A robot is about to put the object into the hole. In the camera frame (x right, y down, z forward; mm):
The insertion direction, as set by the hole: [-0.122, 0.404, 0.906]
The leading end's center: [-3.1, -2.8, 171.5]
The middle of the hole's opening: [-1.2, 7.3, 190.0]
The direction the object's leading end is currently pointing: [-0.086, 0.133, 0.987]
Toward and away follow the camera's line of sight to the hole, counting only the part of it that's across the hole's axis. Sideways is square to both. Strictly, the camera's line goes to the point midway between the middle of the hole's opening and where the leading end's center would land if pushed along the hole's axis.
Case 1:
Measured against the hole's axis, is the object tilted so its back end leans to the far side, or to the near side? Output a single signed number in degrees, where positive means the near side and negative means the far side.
+16

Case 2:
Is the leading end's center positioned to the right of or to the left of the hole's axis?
left

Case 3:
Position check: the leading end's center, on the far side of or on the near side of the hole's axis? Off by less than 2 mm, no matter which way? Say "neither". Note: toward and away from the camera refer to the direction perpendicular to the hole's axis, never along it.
neither
